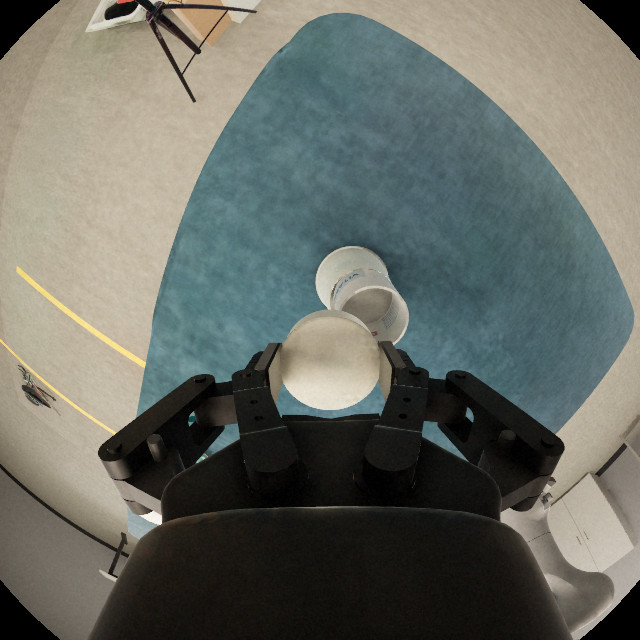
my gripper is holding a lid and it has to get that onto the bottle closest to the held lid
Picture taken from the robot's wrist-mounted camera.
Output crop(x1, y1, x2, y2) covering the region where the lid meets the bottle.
crop(170, 220, 430, 480)
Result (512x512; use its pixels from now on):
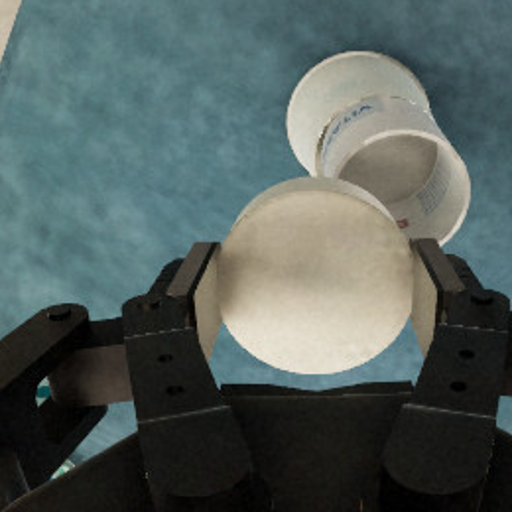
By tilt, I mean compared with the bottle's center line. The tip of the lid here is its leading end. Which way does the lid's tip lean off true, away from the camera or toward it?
Away
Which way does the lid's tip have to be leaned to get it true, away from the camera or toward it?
Toward
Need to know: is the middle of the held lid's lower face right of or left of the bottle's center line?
left
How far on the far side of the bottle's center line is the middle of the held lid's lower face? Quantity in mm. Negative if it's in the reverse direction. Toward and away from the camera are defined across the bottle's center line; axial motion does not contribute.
3
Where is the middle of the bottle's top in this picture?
(400, 199)
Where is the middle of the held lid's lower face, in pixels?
(315, 263)
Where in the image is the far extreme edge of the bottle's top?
(410, 260)
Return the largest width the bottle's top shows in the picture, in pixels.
145 px
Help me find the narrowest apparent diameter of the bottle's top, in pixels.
130 px
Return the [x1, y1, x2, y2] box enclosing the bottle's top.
[327, 129, 470, 262]
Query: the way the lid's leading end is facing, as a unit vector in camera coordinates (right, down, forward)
[0.03, -0.27, 0.96]
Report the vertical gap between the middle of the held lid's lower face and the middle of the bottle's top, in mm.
25 mm
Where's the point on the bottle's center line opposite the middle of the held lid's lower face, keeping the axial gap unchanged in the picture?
(414, 234)
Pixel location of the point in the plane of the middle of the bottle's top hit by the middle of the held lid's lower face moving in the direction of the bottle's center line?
(313, 225)
